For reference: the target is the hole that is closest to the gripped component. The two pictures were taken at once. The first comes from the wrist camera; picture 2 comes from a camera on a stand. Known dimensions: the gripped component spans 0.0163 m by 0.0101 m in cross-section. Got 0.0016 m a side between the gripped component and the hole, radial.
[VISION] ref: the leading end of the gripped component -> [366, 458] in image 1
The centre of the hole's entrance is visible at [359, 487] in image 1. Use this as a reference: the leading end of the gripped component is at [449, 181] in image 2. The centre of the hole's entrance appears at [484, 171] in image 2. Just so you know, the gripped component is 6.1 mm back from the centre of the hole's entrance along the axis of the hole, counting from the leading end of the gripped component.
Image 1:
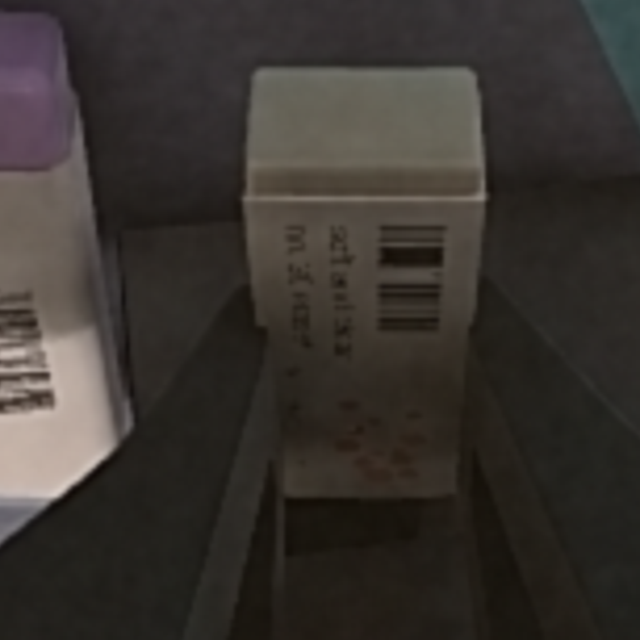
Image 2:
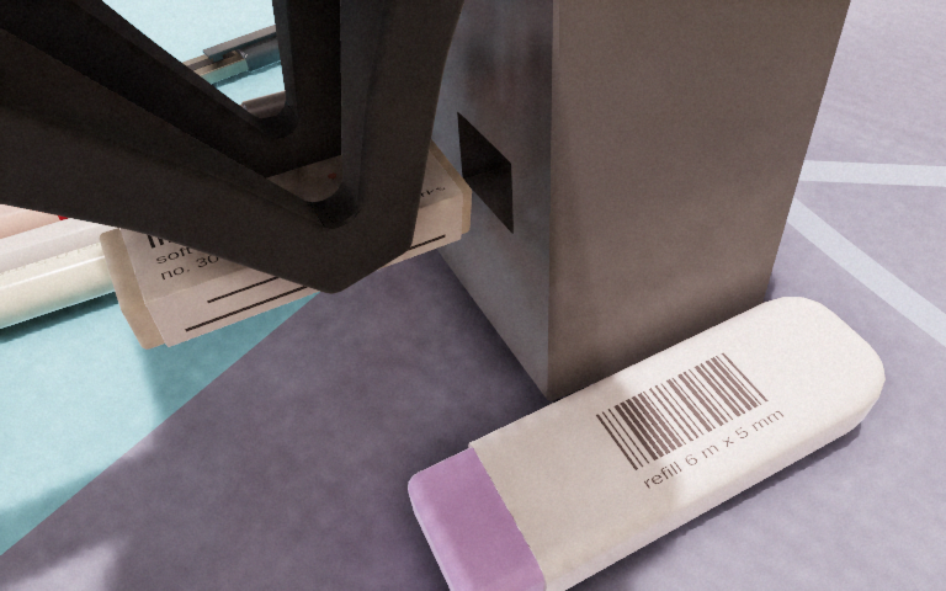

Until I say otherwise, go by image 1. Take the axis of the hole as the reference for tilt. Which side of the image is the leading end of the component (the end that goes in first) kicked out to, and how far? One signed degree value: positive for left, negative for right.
-3.2°
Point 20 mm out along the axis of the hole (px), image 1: [371, 386]

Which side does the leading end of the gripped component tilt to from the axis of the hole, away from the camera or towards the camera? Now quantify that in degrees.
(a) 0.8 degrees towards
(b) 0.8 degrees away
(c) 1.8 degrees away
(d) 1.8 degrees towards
c

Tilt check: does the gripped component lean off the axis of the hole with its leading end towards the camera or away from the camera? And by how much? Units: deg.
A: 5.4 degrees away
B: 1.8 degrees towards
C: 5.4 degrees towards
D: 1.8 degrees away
D
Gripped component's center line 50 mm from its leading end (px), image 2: [127, 289]

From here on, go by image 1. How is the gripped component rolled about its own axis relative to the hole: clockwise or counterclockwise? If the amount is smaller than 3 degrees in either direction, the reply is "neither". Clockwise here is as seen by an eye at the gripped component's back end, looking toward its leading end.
Clockwise

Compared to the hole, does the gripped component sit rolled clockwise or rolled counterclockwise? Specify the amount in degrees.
Clockwise, 10.8 degrees
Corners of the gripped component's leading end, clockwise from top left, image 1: [285, 415], [447, 415], [450, 500], [281, 500]
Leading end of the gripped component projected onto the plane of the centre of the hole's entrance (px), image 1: [362, 486]
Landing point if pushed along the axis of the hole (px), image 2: [483, 171]
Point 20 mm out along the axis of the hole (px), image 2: [369, 207]

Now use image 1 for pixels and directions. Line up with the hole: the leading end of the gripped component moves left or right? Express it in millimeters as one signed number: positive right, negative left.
-0.3
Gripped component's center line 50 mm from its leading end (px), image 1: [364, 123]

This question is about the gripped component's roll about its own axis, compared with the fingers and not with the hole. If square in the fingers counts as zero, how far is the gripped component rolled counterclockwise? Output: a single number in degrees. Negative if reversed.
-2.4
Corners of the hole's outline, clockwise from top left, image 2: [456, 110], [511, 163], [513, 235], [462, 178]

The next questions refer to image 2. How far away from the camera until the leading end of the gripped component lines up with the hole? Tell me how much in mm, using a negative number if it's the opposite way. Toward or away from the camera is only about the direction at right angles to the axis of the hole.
-0.4
